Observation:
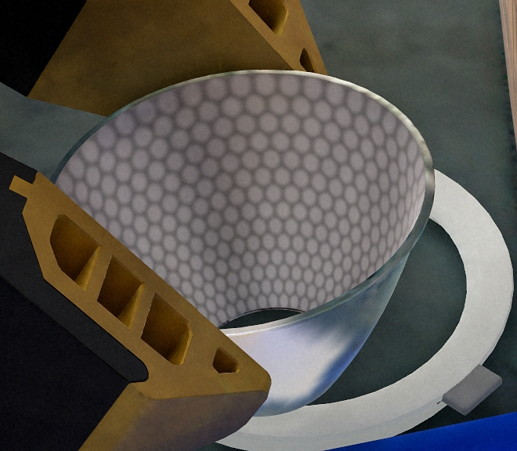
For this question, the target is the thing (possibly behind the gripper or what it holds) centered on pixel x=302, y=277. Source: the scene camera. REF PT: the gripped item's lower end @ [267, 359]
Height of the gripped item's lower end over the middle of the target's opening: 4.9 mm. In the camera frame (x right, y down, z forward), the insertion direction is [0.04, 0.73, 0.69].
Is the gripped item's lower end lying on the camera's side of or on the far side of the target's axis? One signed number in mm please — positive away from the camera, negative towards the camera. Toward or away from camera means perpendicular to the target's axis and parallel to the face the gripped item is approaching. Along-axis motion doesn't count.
-27.8
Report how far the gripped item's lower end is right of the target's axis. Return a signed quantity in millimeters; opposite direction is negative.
-8.4
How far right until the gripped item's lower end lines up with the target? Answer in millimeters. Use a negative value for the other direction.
8.4
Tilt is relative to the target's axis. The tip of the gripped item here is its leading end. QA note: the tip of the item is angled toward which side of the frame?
Right
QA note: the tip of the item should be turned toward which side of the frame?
Left
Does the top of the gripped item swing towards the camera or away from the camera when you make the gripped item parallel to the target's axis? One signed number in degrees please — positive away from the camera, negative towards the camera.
-1.5
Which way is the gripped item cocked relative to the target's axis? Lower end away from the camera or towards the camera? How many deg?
1.5° towards
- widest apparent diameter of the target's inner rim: 341 px
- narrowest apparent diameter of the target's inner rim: 239 px
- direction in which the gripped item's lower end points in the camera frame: [0.12, 0.73, 0.67]
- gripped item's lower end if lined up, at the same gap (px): [300, 261]
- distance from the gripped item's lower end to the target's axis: 29.0 mm
